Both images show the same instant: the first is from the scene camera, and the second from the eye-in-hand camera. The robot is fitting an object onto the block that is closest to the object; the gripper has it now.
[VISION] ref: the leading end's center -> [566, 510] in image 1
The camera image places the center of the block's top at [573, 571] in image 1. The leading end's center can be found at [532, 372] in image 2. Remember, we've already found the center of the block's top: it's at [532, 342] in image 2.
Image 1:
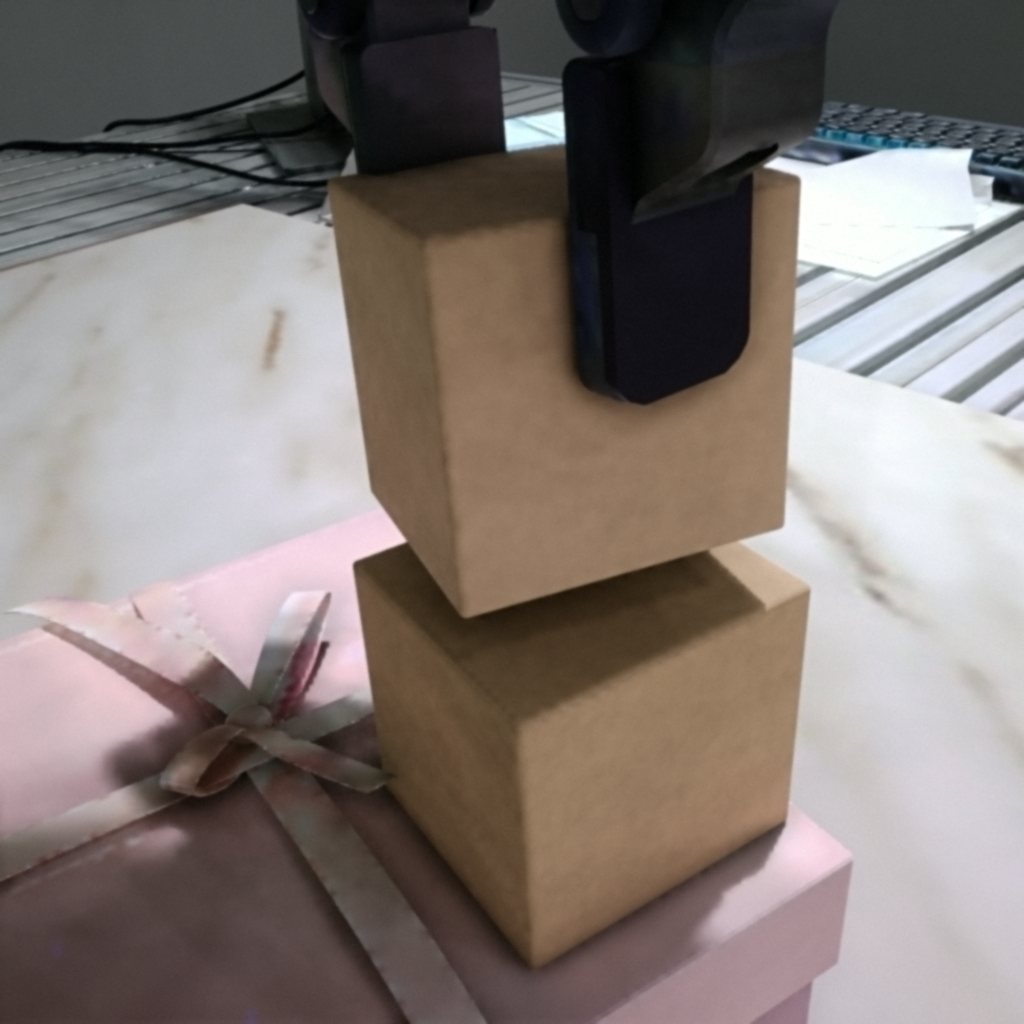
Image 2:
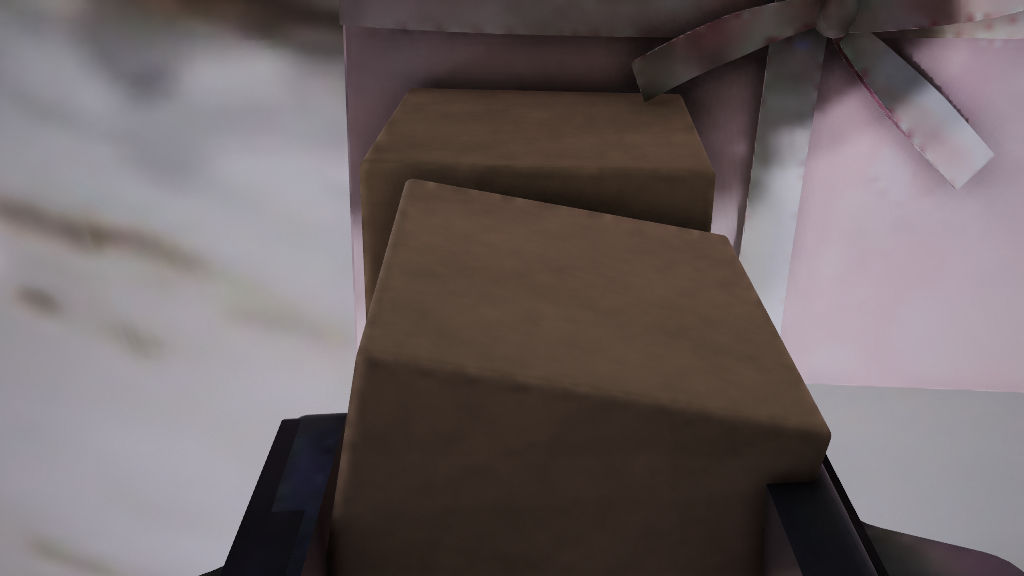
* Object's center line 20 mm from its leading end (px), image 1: [559, 384]
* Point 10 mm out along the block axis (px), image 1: [572, 515]
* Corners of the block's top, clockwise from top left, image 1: [347, 559], [614, 461], [816, 584], [516, 728]
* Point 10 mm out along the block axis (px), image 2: [530, 374]
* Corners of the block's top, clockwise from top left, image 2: [356, 160], [719, 170], [688, 504], [370, 491]
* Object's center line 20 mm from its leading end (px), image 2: [535, 453]
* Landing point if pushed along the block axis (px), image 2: [534, 337]
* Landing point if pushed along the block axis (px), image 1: [568, 572]
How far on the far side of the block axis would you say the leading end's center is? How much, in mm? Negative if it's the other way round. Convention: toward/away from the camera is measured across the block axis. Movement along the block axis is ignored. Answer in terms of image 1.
-0.2
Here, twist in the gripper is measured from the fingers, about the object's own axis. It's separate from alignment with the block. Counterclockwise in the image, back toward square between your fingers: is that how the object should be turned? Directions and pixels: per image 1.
Yes
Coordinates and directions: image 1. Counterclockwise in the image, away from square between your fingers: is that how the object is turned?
No
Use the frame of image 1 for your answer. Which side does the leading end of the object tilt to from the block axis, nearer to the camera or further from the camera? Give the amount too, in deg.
Nearer, 3°
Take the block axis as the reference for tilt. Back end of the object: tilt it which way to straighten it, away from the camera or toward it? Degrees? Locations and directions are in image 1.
Toward the camera, 3°
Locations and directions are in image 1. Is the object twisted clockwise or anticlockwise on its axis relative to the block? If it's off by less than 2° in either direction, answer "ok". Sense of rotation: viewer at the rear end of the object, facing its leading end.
Clockwise
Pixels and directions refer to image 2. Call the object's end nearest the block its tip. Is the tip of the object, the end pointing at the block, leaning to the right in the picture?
No
